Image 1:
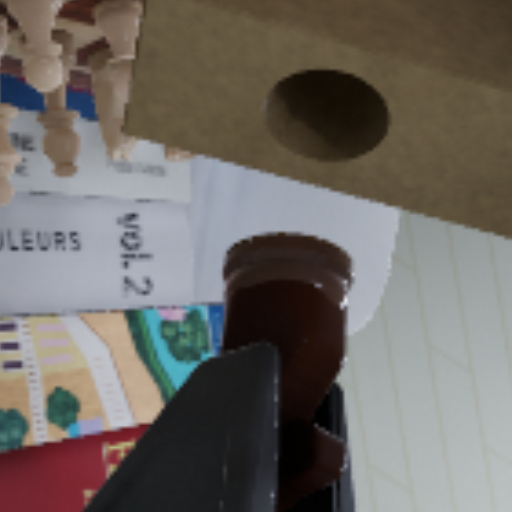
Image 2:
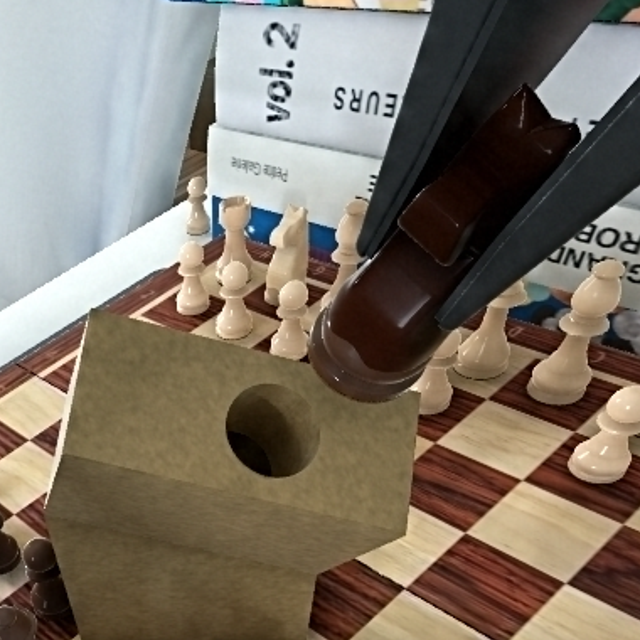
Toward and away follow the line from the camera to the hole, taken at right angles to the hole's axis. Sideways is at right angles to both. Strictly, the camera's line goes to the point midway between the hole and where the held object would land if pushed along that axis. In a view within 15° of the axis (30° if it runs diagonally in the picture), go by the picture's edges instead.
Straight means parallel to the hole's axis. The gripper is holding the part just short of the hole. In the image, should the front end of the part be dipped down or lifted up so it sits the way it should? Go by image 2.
up
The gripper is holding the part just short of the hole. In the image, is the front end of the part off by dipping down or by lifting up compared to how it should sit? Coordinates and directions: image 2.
down
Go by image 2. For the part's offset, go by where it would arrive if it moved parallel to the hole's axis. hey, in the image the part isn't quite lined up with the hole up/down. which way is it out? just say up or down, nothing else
down
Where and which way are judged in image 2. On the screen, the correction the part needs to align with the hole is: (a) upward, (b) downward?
(a) upward
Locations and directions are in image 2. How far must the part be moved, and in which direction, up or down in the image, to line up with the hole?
1.5 mm up
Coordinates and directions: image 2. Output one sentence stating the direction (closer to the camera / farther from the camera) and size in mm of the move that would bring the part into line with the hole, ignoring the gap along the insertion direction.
Move it 1.7 mm closer to the camera.
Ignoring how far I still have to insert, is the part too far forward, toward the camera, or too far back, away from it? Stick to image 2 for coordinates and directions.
It's too far back.
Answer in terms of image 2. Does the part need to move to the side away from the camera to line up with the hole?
No
